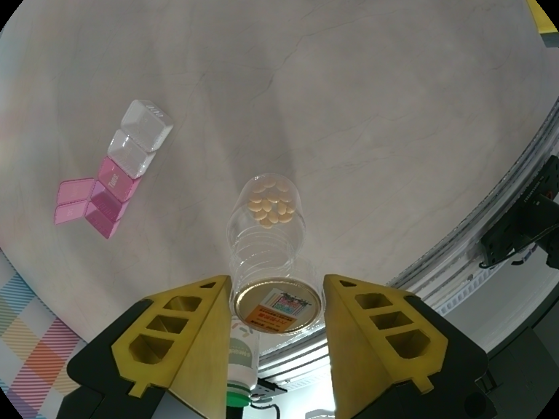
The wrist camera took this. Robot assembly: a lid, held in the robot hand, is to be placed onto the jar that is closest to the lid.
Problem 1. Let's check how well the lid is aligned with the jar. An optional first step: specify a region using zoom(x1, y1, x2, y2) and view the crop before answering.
zoom(160, 190, 330, 360)
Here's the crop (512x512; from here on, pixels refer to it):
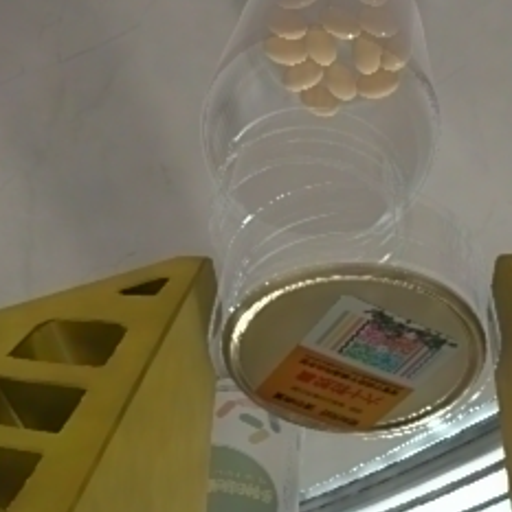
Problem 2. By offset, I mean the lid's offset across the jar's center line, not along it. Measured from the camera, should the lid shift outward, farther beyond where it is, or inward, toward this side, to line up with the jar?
Outward
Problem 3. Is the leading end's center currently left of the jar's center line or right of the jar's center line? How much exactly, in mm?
Right, 8.0 mm
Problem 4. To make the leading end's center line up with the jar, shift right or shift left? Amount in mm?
Left, 8.0 mm
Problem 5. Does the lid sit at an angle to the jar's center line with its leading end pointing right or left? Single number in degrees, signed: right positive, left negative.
-0.2
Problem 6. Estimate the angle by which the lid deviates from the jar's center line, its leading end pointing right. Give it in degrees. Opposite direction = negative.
-0.2
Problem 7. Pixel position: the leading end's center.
[355, 286]
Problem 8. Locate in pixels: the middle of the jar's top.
[307, 237]
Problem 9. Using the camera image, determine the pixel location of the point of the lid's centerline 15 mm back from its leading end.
[353, 362]
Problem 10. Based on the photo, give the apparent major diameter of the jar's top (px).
200 px
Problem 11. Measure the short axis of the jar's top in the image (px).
152 px
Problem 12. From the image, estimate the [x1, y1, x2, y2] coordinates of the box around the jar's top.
[208, 153, 407, 308]
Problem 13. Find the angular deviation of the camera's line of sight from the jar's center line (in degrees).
39.3°
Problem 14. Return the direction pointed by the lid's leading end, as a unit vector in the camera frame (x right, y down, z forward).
[0.01, -0.41, 0.91]
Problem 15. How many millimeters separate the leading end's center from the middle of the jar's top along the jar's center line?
14.2 mm
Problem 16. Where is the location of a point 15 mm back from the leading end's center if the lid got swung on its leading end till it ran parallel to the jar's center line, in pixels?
[353, 362]
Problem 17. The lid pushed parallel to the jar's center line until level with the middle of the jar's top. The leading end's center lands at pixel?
[356, 228]
